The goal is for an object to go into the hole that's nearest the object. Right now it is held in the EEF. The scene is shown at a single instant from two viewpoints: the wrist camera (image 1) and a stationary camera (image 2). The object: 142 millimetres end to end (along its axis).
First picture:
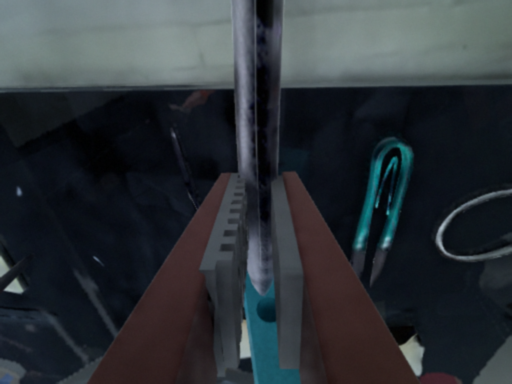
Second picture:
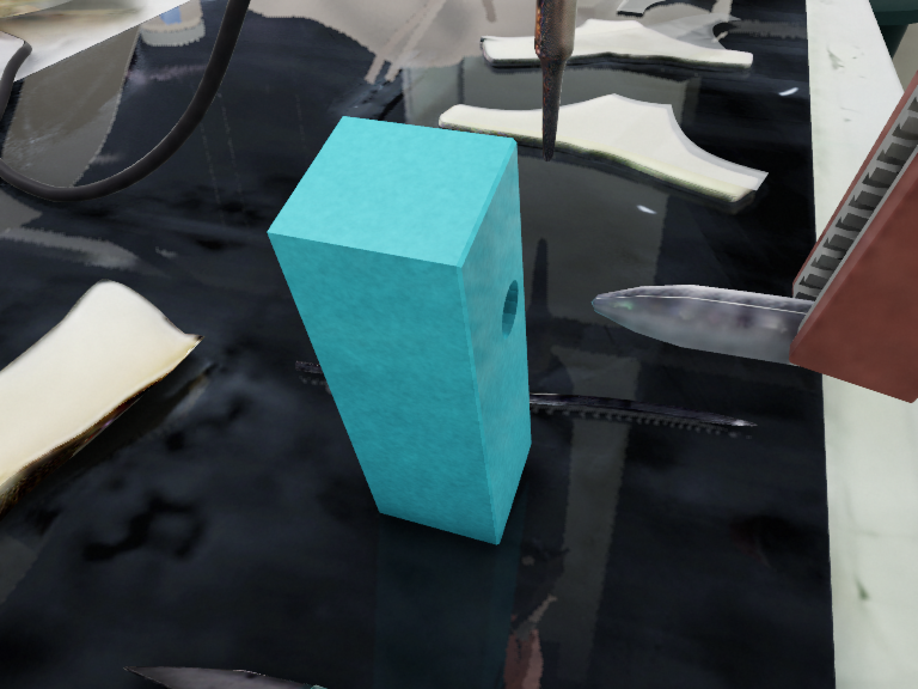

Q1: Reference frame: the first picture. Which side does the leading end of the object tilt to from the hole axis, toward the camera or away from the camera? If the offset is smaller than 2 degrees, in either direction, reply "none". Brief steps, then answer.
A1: Leading end at (263, 294)
50 mm back along its center line: (259, 178)
If it were straight, that would be at (261, 176)
The difference has a component of 1.8 px toward the camera
At about 1.88 px/mm, that's 1.8 / 1.88 = 1.0 mm
Its back end leans asin(1.0 / 50) = 1° that way, so its leading end points away from the camera
=> none
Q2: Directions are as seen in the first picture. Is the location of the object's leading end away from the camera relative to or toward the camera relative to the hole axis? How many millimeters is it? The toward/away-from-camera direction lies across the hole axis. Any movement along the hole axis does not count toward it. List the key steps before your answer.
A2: The first picture: leading end at (263, 294), hole at (269, 309)
The second picture: leading end at (591, 302), hole at (510, 309)
Let g be the gap along the axis, d the offset away from the first picture's camera, and s the offset to the right in the first picture
s ≈ -2.4 mm
In the first picture it looks 5.1 mm out along the axis: 0.55 g + 0.83 d + 0.01 s = 5.1
In the second picture it looks 13.7 mm out along the axis: 0.98 g + 0.14 d - 0.16 s = 13.7
Solving: g = 14.0 mm, d = -3.1 mm
=> toward, 3.1 mm
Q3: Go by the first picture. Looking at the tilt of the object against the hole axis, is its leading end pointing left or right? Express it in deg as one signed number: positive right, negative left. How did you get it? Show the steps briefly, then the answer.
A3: Leading end at (263, 294)
50 mm back along its center line: (259, 178)
If it were straight, that would be at (261, 176)
The difference has a component of 2.3 px left
At about 3.73 px/mm, that's 2.3 / 3.73 = 0.6 mm
Its back end leans asin(0.6 / 50) = 1° that way, so its leading end points right
=> 1
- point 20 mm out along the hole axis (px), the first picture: (269, 276)
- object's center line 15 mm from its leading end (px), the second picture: (678, 316)
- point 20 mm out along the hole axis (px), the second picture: (620, 330)
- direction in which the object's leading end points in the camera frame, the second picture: [-0.95, -0.17, 0.27]
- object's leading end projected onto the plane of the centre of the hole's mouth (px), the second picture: (514, 288)
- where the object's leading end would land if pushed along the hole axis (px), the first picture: (263, 316)
